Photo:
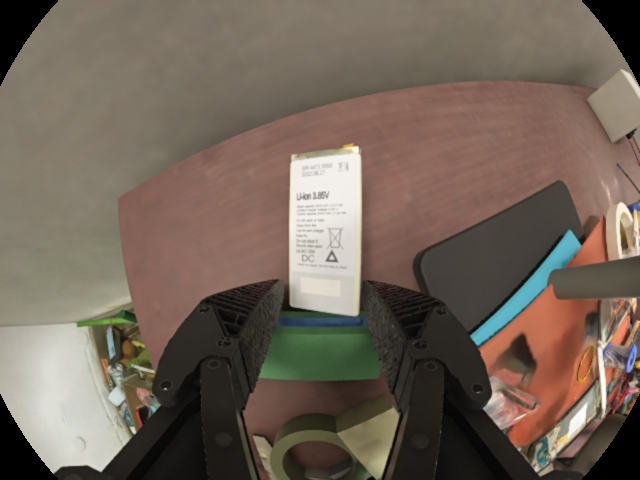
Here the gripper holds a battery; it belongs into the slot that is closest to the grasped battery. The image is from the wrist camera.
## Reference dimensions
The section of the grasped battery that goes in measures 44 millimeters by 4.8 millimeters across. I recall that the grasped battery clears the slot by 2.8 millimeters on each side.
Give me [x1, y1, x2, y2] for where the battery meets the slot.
[190, 150, 480, 440]
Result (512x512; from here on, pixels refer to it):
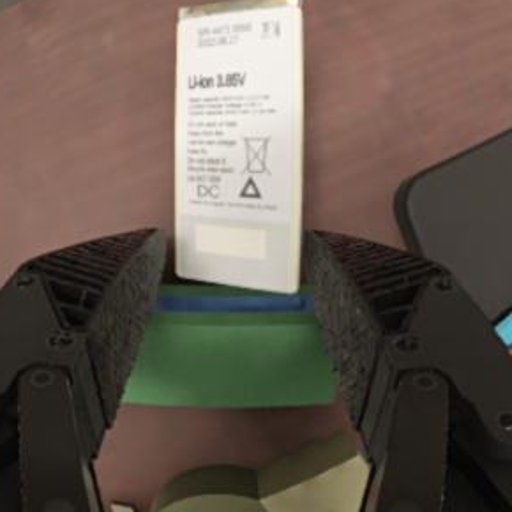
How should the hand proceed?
Swing the battery's back end 9.2° toward the viewer, pivoting on its leading end. Twist it 23.6° anticlockwise, as seen from its back end. Then guide it straight in.
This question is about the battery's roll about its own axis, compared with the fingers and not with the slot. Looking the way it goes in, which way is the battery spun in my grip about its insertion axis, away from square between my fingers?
Clockwise
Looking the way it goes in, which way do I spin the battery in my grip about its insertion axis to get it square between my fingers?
Counterclockwise
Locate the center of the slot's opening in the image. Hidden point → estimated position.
(232, 304)
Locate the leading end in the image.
(234, 285)
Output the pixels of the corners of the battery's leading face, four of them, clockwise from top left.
(174, 277), (181, 274), (299, 291), (295, 296)
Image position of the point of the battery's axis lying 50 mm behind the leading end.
(236, 133)
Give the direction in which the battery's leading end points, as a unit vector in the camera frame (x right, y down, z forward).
[-0.01, 1.00, 0.04]
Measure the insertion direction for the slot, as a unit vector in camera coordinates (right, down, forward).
[0.01, 0.98, 0.20]
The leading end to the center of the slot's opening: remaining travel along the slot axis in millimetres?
7.7 mm
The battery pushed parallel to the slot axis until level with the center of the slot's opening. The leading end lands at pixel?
(234, 304)
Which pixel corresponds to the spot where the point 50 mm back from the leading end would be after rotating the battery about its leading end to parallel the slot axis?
(233, 135)
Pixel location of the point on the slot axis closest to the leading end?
(232, 284)
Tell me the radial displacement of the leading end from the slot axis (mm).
0.7 mm
